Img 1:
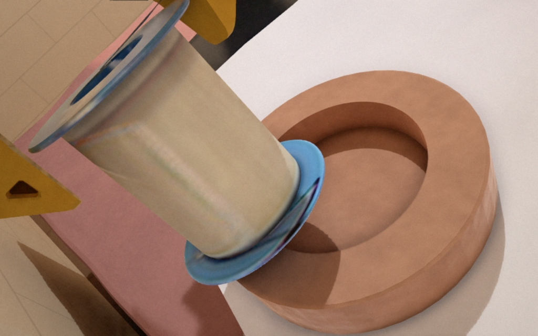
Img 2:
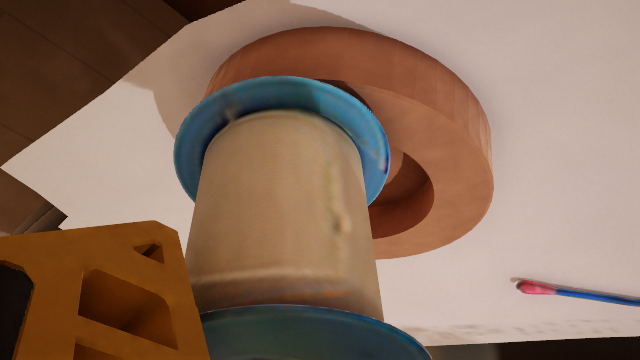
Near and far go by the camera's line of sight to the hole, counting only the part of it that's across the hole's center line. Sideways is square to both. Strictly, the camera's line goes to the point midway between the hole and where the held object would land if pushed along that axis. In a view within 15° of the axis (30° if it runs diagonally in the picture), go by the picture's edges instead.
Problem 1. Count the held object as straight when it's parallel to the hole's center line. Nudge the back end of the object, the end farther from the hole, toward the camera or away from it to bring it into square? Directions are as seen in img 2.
Away from it

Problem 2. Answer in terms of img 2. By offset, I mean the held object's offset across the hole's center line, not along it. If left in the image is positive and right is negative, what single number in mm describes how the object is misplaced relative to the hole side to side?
+15.4 mm

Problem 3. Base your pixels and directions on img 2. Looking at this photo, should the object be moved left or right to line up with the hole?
It should be moved right.

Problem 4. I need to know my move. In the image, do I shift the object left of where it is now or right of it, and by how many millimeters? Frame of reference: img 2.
Right of it, 15.4 mm

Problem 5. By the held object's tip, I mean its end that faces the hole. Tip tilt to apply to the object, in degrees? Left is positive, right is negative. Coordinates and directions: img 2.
-10°

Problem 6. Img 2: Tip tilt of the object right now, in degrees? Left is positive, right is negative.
+10°

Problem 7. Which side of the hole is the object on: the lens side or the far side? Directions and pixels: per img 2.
the lens side

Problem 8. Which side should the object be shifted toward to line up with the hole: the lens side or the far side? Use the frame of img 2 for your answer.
the far side

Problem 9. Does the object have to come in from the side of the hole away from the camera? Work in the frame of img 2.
No
